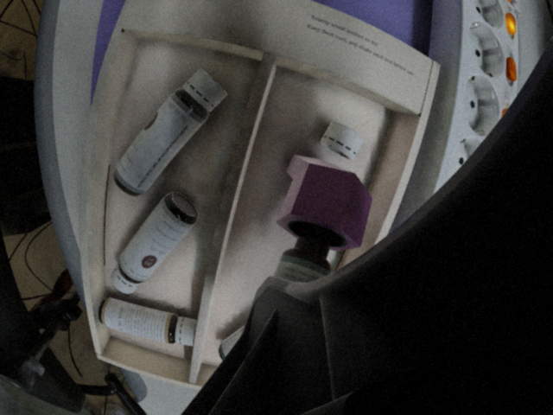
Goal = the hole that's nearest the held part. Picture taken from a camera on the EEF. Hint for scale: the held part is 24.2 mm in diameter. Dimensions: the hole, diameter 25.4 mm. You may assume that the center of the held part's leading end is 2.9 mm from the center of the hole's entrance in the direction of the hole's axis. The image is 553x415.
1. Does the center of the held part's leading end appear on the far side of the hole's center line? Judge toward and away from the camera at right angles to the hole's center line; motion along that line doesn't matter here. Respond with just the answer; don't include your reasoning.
yes
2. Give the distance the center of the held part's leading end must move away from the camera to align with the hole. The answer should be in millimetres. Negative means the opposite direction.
-6
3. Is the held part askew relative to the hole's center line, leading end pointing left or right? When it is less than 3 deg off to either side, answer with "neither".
neither
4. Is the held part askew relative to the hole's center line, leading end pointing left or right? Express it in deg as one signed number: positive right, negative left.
1
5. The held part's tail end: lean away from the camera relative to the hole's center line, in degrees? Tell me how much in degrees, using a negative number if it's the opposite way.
0
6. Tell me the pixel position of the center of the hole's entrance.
(316, 235)
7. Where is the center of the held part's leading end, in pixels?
(313, 244)
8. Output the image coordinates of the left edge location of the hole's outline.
(290, 226)
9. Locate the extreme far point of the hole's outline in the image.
(314, 242)
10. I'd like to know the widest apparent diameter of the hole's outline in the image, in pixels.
57 px
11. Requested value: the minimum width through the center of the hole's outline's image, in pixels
17 px
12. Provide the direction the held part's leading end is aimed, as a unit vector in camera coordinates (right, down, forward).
[0.36, -0.87, 0.34]
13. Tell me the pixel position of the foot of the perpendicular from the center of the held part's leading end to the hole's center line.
(314, 240)
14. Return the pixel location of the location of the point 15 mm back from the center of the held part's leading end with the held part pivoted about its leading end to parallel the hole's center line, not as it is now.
(302, 274)
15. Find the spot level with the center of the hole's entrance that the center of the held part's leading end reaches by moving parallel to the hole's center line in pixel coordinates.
(315, 238)
